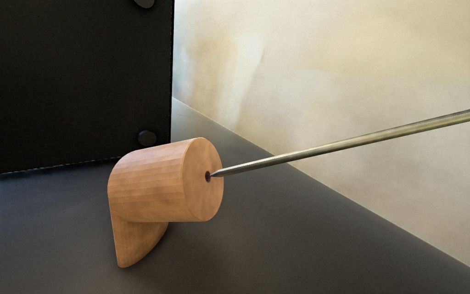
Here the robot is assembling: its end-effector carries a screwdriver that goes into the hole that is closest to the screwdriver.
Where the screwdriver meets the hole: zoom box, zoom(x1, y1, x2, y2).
zoom(180, 110, 280, 210)
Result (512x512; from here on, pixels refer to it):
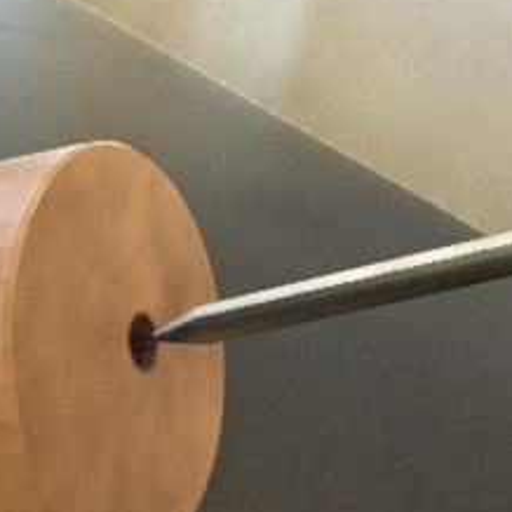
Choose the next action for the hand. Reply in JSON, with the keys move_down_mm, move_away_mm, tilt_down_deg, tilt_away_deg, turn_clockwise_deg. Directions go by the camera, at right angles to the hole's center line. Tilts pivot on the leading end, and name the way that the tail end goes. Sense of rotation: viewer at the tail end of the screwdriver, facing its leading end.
{"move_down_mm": 0.3, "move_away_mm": -1.7, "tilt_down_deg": 6, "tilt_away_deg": 2, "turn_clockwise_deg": 0}
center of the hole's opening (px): [143, 341]
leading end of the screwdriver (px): [155, 337]
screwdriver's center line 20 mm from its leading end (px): [327, 296]
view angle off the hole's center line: 61.0°
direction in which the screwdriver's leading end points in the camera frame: [-0.91, 0.26, 0.31]
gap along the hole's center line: 0.5 mm
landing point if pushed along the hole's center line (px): [151, 337]
